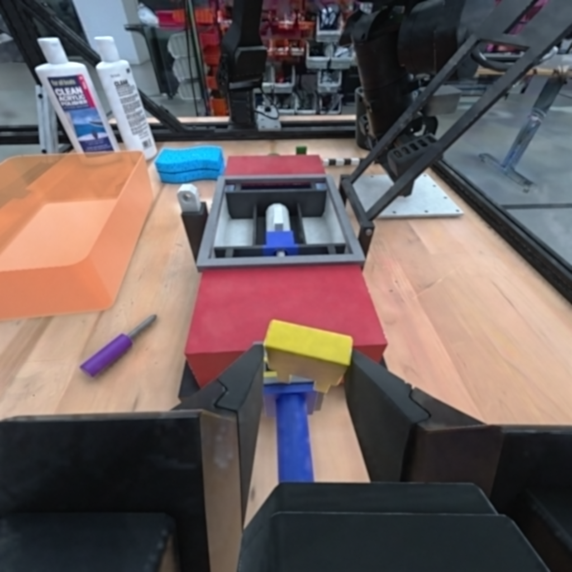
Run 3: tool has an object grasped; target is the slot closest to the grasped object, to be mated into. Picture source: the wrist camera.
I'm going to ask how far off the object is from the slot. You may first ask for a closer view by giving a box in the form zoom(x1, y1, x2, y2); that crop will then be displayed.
zoom(190, 260, 400, 470)
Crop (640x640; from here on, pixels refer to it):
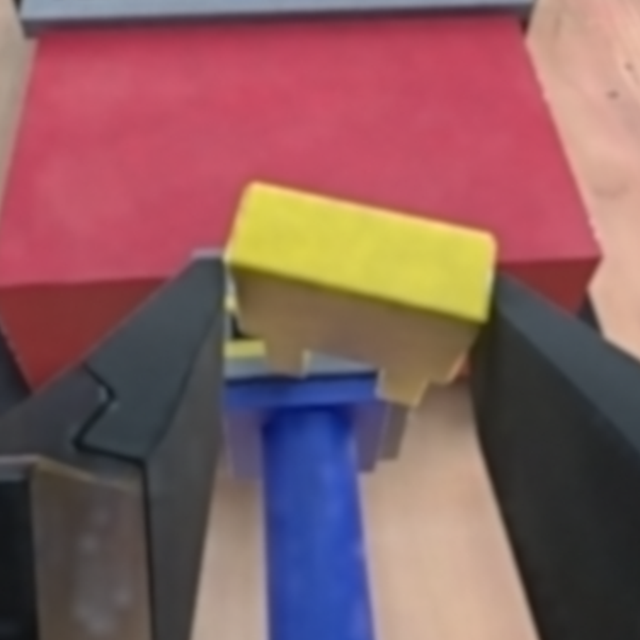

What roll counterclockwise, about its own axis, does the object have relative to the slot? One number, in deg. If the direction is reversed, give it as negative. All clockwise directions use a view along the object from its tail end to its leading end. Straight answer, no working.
-17

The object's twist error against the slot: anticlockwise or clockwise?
The twist error is clockwise.

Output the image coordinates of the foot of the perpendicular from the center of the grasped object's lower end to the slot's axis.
(302, 317)

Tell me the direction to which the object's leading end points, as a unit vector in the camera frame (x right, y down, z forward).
[0.01, 0.55, 0.83]

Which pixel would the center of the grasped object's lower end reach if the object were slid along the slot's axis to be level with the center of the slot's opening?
(341, 385)

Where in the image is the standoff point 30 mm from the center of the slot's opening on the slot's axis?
(305, 230)

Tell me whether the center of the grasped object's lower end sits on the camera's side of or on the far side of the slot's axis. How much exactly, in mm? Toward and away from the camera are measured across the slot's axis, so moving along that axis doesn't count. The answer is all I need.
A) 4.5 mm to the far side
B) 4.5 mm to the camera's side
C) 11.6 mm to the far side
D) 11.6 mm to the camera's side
D

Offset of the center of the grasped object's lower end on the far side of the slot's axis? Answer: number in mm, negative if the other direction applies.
-11.6

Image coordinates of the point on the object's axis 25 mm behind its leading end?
(347, 339)

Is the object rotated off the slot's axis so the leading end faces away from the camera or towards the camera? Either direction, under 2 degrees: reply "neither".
away

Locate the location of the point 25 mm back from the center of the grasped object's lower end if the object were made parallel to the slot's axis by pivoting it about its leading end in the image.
(349, 309)

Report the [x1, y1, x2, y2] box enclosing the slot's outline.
[226, 302, 380, 342]

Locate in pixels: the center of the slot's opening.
(302, 321)

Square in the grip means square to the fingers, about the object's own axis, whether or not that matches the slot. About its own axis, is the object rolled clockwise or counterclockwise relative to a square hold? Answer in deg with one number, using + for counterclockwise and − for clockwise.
-13

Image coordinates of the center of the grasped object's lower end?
(341, 381)

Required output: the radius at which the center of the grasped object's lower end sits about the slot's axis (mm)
14.0
